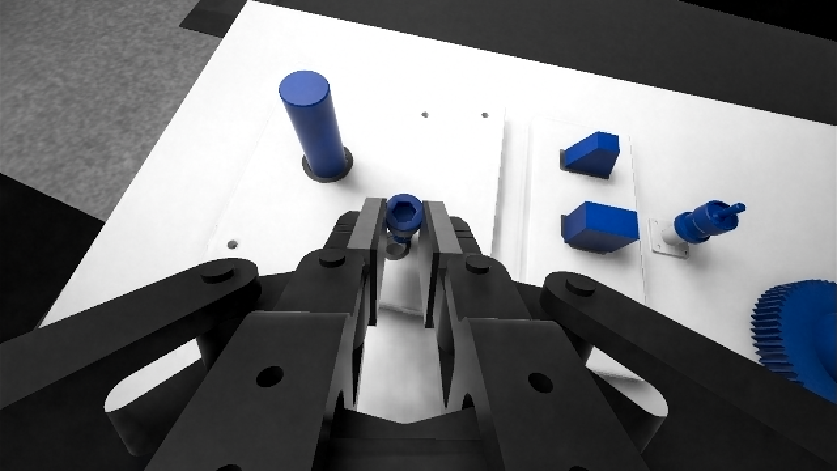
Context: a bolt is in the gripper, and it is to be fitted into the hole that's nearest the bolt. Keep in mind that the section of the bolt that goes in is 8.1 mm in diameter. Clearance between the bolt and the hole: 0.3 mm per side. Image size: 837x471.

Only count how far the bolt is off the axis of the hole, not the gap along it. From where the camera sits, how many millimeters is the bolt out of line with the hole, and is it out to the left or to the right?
2.6 mm, to the right

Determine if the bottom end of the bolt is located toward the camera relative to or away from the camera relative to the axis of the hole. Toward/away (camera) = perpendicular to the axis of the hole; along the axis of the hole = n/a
away

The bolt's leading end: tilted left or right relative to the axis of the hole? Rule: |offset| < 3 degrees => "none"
none

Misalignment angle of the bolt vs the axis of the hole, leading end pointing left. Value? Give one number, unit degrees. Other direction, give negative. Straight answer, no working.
0

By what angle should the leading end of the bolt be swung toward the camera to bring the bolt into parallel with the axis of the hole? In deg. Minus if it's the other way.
7

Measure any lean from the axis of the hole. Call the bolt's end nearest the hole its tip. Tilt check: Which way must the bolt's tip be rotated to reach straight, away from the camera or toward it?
The tip must be rotated 7° toward the camera.

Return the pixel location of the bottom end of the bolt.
[402, 234]

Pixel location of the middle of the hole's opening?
[395, 245]

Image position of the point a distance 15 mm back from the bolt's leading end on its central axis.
[403, 223]

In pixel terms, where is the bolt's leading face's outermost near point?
[401, 244]

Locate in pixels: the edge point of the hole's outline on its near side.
[394, 255]

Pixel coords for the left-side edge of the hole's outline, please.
[384, 244]

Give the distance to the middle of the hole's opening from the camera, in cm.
12.4 cm

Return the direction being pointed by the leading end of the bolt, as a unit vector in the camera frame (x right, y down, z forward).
[-0.07, 0.25, 0.97]

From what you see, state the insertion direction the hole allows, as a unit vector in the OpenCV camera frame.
[-0.09, 0.37, 0.93]

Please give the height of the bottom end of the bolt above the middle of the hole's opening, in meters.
0.0019

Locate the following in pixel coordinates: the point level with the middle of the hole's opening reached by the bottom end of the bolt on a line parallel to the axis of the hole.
[402, 236]
